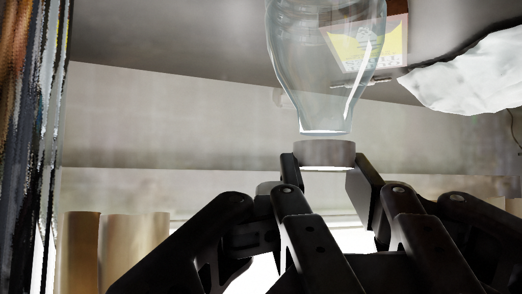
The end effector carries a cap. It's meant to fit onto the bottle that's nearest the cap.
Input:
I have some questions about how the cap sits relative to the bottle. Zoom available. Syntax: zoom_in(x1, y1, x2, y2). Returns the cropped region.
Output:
zoom_in(260, 80, 380, 200)
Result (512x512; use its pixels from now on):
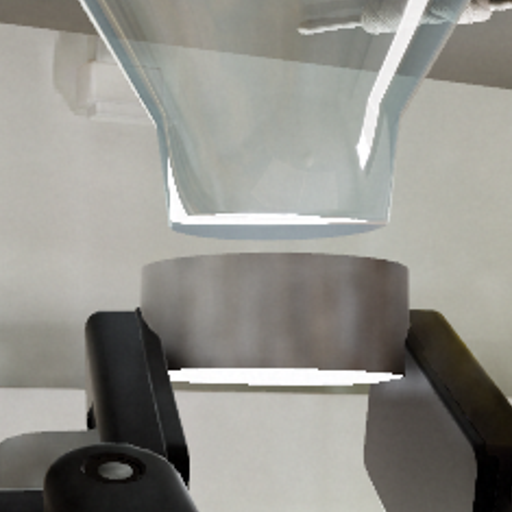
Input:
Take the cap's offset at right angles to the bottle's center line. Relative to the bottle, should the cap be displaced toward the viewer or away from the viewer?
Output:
Away from the viewer
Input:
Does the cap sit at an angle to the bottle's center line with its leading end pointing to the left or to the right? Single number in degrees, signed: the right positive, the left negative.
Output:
0.9
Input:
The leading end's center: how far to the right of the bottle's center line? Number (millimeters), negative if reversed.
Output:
-1
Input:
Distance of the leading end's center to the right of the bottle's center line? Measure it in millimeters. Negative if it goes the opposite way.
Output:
-1
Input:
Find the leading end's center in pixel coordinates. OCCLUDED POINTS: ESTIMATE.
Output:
(272, 270)
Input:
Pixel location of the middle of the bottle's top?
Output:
(277, 225)
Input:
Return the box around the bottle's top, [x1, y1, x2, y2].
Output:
[167, 206, 390, 240]
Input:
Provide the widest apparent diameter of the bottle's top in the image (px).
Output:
223 px
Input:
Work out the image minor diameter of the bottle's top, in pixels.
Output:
34 px
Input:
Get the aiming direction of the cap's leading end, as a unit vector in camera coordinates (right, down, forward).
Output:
[0.02, -0.99, 0.12]
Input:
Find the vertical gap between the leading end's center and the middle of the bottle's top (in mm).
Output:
6 mm
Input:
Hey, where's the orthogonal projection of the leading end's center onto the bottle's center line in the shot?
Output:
(278, 274)
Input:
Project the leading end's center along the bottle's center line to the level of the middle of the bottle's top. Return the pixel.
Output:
(271, 220)
